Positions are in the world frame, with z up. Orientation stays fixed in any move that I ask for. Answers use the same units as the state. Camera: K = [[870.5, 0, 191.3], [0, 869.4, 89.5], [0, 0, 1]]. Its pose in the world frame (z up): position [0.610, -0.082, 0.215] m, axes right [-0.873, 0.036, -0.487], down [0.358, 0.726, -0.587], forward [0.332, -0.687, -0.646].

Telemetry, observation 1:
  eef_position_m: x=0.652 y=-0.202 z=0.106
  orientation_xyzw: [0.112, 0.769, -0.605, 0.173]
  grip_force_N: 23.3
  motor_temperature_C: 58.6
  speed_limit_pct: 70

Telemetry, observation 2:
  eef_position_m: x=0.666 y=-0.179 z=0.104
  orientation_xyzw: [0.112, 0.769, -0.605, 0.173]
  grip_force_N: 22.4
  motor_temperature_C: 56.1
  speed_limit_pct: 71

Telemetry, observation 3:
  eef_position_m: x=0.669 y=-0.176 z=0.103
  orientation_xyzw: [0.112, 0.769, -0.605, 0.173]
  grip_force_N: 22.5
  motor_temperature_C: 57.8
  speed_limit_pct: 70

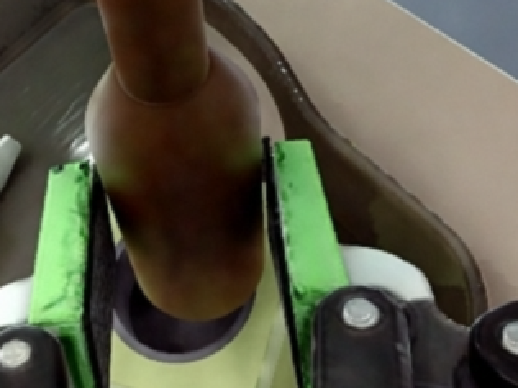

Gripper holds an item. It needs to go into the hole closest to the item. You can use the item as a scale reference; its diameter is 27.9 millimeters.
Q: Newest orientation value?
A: [0.112, 0.769, -0.605, 0.173]
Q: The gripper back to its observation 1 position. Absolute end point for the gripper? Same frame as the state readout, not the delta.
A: x=0.652 y=-0.202 z=0.106
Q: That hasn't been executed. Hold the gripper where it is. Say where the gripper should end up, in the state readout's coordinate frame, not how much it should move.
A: x=0.669 y=-0.176 z=0.103
